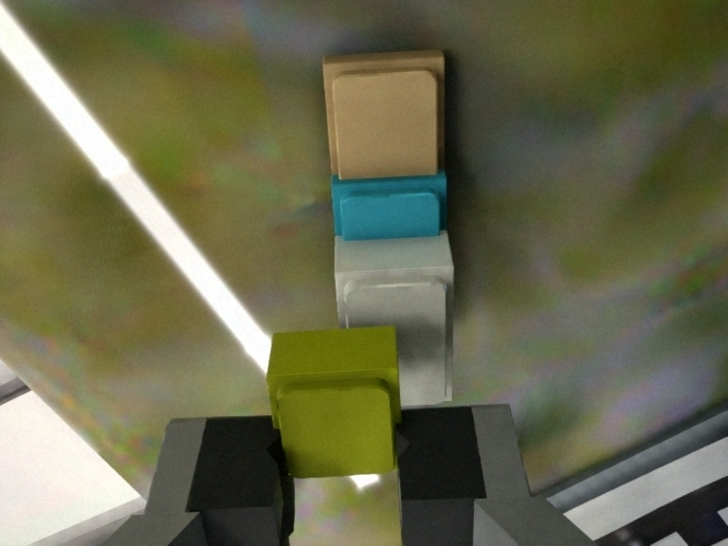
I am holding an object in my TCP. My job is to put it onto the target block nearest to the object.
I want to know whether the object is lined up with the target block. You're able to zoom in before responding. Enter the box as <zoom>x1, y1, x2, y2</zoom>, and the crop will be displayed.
<zoom>170, 166, 550, 546</zoom>
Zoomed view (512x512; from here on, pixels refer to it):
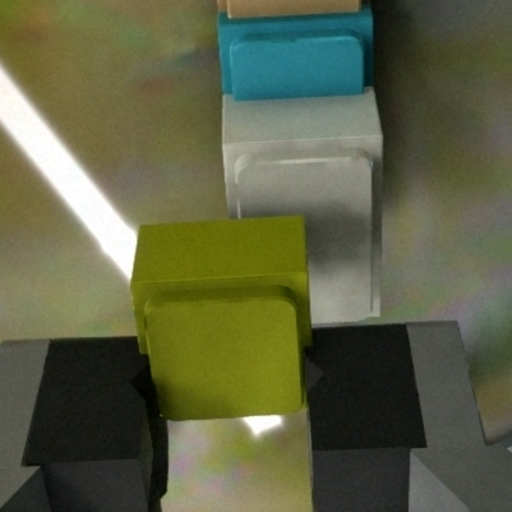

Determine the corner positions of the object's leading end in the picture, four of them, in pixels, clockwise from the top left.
(138, 224), (303, 214), (311, 345), (156, 354)

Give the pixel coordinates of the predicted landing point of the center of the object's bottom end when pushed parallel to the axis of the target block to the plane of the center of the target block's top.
(227, 251)

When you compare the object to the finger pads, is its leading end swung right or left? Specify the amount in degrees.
0.0°

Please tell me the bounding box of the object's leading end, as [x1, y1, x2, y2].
[138, 214, 311, 354]

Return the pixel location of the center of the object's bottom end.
(227, 286)

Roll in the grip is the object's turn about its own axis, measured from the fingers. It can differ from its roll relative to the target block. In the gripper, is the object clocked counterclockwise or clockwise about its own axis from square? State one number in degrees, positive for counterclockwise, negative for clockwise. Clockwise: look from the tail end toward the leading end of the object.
0.8

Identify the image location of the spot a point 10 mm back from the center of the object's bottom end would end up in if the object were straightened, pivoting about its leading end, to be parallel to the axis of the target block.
(227, 359)

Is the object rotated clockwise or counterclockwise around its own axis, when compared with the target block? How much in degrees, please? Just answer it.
counterclockwise, 0.9°

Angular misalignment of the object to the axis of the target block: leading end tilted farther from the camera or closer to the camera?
farther

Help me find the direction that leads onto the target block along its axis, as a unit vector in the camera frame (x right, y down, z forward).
[-0.02, -0.56, 0.83]

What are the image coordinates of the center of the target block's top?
(307, 247)

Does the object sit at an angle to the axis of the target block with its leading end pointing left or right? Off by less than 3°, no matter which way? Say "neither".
neither

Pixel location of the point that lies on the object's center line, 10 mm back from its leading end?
(225, 351)
